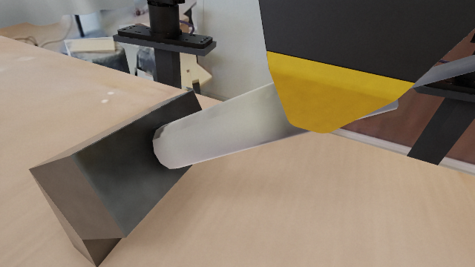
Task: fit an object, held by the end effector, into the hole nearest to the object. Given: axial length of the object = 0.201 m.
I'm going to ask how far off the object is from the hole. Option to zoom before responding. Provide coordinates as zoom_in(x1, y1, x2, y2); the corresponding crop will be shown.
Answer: zoom_in(100, 60, 300, 260)
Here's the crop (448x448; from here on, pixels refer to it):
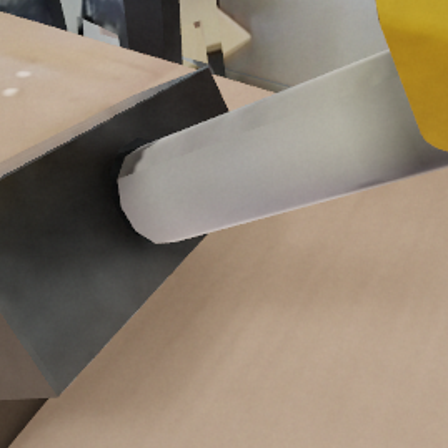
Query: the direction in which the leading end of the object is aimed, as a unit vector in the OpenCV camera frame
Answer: [-0.85, 0.26, 0.46]
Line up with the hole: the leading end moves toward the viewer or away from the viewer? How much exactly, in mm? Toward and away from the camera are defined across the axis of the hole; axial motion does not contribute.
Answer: 0 mm
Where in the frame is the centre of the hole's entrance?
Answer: (153,189)
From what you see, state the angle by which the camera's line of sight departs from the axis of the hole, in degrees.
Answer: 47 degrees
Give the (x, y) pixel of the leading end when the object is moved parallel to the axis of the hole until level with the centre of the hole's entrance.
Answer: (155,195)
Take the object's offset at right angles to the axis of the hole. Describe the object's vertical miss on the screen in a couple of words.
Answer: Too far down
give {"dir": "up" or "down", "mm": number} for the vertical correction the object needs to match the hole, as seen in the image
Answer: {"dir": "up", "mm": 2}
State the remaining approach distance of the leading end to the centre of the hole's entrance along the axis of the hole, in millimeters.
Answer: 1 mm
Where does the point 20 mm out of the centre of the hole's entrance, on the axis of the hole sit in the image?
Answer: (212,173)
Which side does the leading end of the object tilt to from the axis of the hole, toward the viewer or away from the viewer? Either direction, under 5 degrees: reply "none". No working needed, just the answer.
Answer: none
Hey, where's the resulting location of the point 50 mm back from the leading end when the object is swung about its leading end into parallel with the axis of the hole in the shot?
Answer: (323,150)
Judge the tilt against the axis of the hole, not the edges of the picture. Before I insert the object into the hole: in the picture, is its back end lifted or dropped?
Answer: Lifted
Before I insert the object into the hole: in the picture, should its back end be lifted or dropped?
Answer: Dropped
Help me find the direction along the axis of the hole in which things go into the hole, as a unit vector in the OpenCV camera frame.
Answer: [-0.87, 0.22, 0.44]
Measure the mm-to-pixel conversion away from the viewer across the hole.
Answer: 2.7
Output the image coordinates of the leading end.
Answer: (157,194)
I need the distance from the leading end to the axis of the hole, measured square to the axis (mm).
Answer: 2 mm
